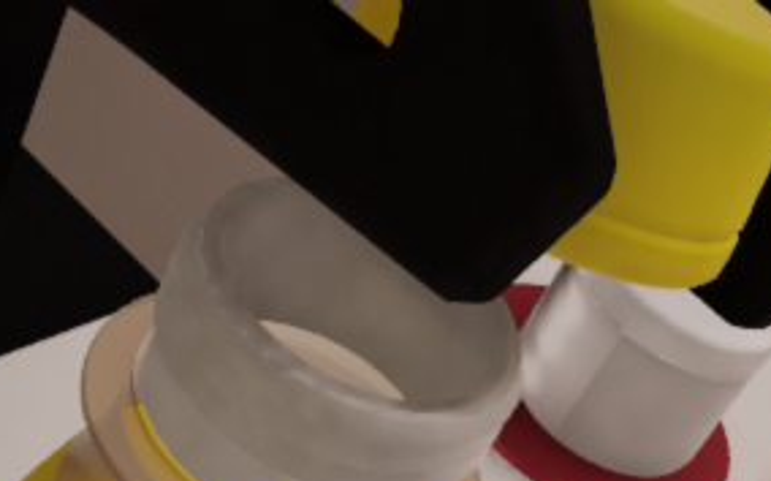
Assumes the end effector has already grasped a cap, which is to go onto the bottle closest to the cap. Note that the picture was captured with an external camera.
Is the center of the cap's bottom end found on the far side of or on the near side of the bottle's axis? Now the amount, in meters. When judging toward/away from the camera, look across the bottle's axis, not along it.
0.006 m to the far side
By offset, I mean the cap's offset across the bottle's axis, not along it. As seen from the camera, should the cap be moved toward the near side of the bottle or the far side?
near
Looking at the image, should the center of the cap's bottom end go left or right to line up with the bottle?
left
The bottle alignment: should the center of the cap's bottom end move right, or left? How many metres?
0.006 m left
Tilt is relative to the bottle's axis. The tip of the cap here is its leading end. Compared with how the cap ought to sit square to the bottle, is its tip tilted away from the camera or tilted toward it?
Toward it
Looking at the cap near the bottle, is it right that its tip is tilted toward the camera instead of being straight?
Yes
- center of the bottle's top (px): (368, 293)
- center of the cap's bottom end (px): (528, 180)
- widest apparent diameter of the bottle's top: 359 px
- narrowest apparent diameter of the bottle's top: 201 px
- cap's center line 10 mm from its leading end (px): (585, 56)
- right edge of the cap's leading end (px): (716, 277)
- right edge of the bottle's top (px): (522, 382)
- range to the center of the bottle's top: 14.0 cm
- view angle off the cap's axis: 75°
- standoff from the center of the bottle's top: 0.012 m
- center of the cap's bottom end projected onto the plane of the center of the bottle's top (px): (461, 295)
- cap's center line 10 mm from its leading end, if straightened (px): (590, 73)
